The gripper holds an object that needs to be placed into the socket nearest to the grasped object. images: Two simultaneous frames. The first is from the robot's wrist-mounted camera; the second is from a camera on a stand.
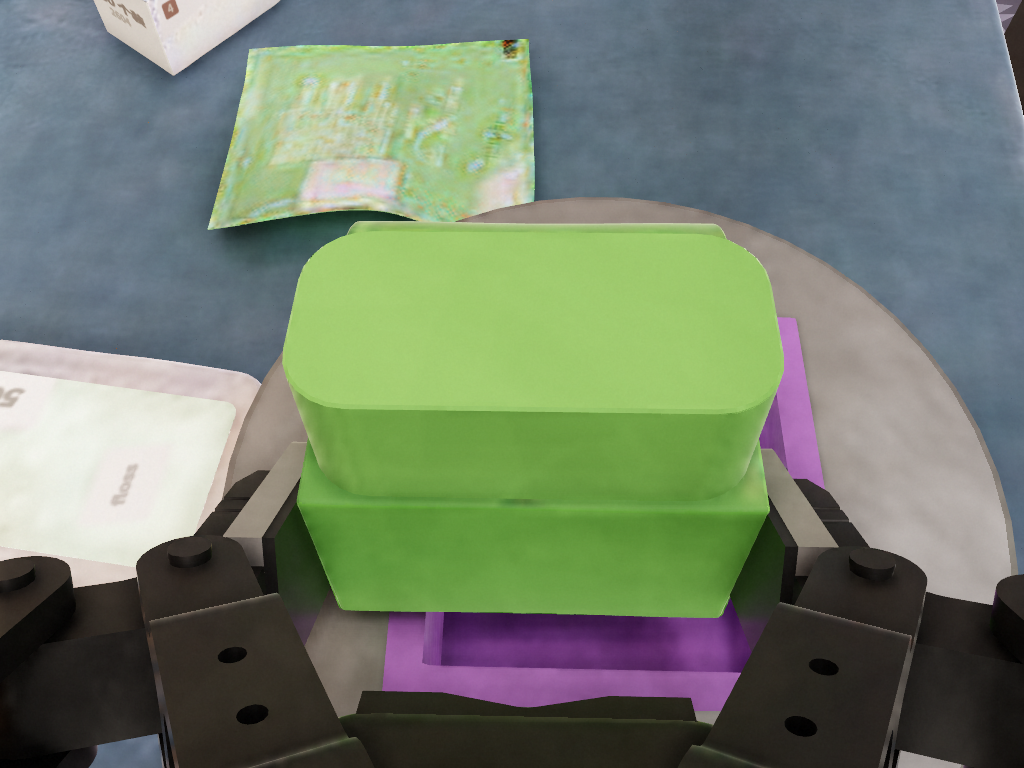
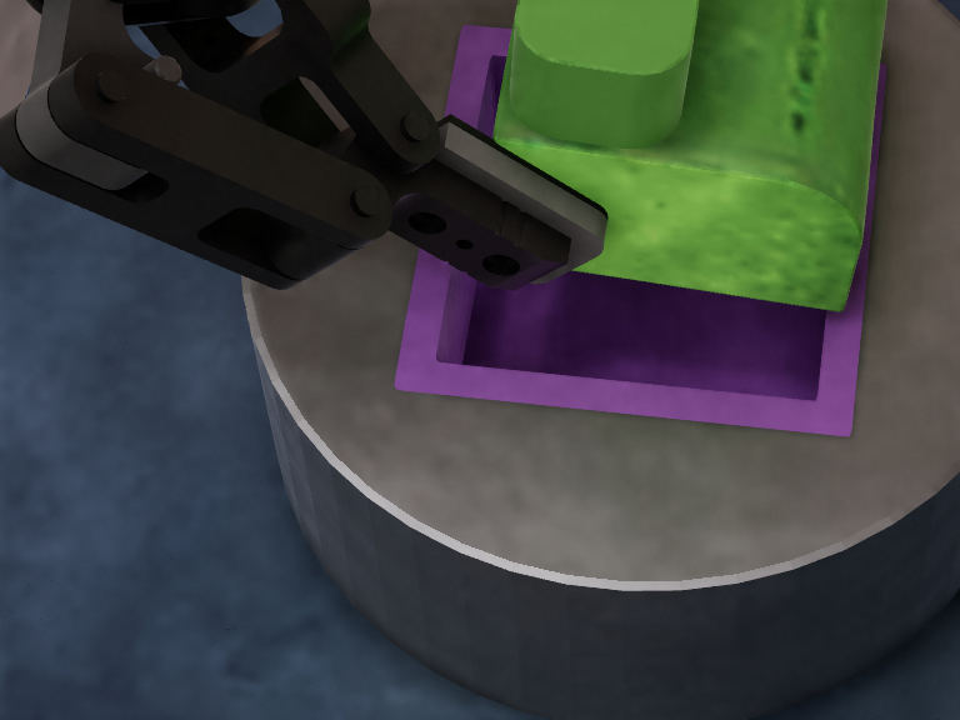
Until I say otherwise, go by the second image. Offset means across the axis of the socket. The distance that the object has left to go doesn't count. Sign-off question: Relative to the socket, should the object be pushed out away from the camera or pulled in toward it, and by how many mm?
In toward the camera, 14.5 mm
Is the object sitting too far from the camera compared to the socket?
Yes
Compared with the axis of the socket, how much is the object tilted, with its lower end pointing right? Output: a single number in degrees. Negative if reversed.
-5
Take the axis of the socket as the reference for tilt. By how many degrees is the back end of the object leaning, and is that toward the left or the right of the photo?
5°, toward the right.
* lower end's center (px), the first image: [532, 451]
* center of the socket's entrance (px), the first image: [612, 489]
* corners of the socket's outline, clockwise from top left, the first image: [445, 338], [769, 342], [817, 674], [422, 666]
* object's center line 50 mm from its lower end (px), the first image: [533, 268]
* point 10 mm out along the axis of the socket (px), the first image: [617, 465]
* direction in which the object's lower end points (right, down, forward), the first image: [0.02, 0.58, 0.81]
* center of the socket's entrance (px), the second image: [647, 221]
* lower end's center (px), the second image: [685, 139]
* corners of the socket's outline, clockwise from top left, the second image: [489, 54], [850, 88], [816, 401], [434, 361]
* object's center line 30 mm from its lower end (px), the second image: [701, 40]
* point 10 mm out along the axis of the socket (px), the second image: [647, 190]
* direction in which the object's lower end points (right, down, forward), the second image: [-0.04, 0.51, 0.86]
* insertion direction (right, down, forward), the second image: [0.05, 0.51, 0.86]
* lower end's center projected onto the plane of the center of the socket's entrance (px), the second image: [684, 155]
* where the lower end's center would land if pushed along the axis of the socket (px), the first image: [532, 463]
